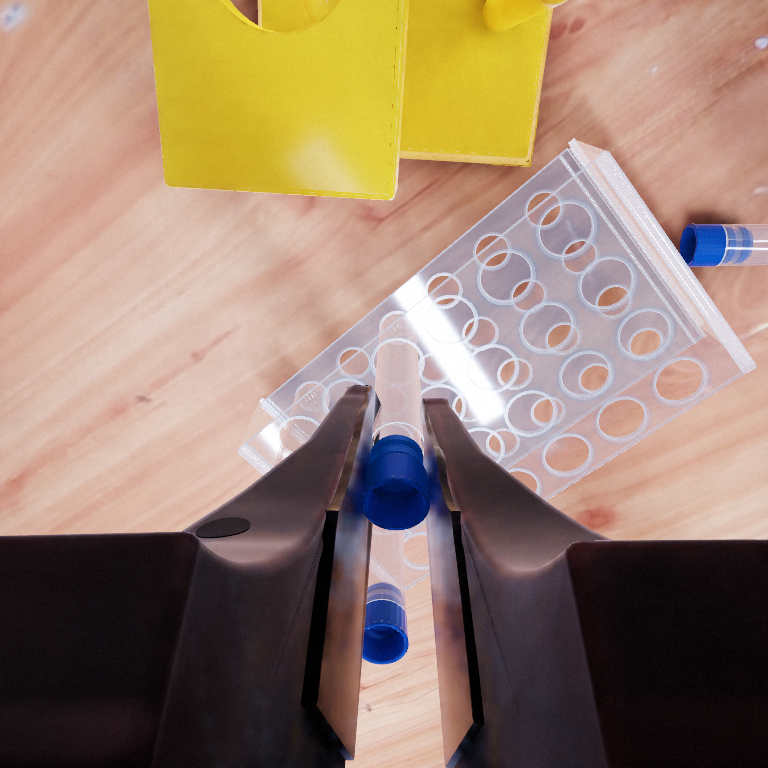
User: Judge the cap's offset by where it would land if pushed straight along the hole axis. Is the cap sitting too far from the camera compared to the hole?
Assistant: No
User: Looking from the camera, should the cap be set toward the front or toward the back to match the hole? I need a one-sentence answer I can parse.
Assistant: It should be set toward the back.
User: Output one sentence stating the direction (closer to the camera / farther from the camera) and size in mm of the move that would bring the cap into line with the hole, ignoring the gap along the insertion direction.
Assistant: Move it 1 mm farther from the camera.
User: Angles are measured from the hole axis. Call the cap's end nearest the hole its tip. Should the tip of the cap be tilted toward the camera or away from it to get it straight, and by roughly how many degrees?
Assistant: Away from the camera, 4.4°
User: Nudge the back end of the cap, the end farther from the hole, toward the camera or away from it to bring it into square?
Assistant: Toward the camera
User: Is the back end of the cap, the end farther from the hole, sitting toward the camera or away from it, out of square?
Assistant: Away from it
